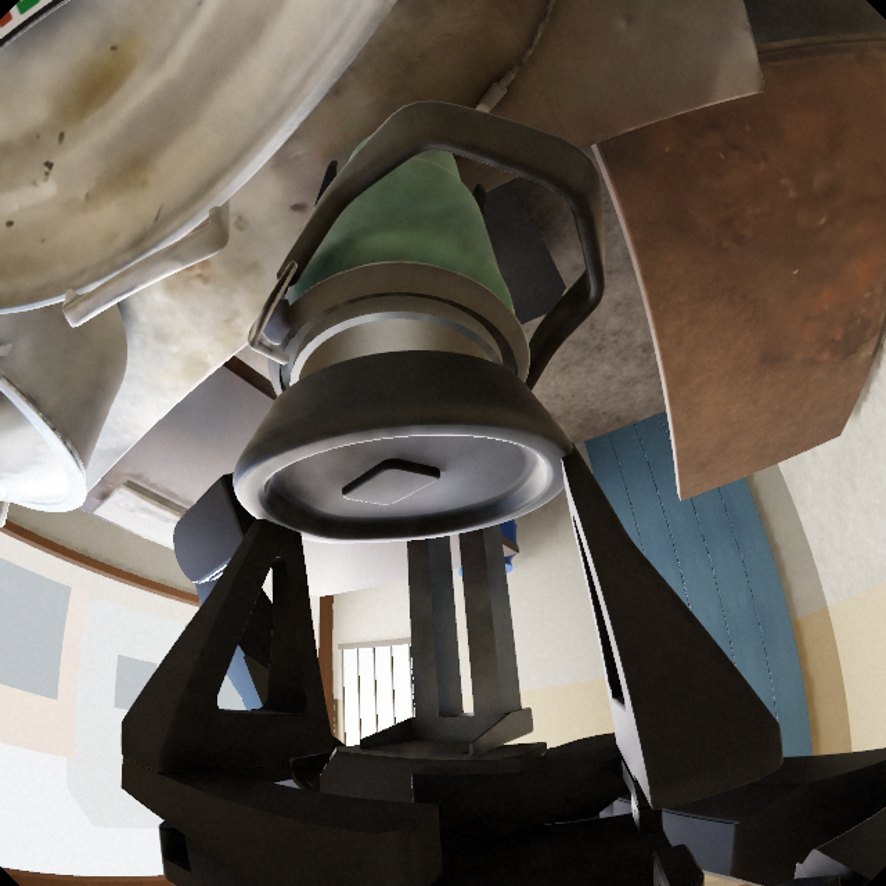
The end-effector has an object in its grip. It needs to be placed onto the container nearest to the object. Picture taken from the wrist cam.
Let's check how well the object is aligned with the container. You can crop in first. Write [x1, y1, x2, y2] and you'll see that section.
[130, 70, 580, 520]
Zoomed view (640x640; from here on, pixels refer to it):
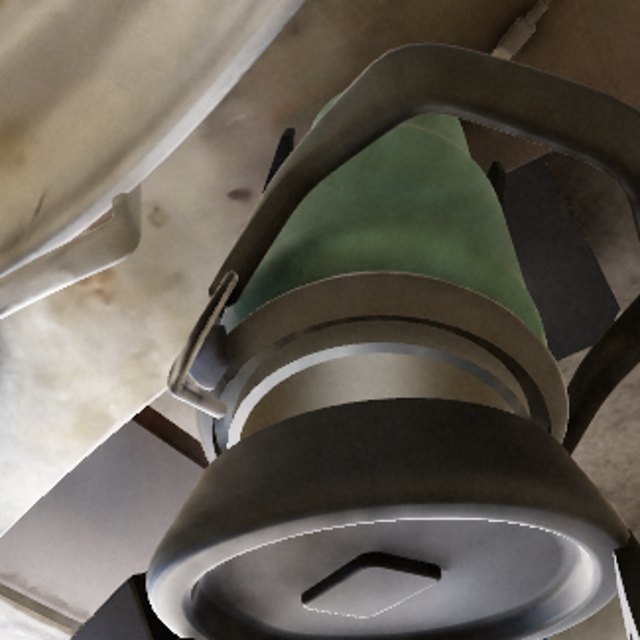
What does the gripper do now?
Swing the object's back end 3° left and 7° toward the camera, pivoting on its leading end. Shift the object 7.0 mm away from the camera. Then guide it straight on.
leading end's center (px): (380, 521)
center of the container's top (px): (381, 465)
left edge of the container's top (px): (228, 467)
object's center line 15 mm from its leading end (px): (385, 594)
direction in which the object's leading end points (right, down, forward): [-0.11, -0.89, 0.43]
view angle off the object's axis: 63°
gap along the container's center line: 20.0 mm
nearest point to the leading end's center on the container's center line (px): (382, 541)
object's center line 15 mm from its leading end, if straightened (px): (381, 590)
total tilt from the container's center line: 8°
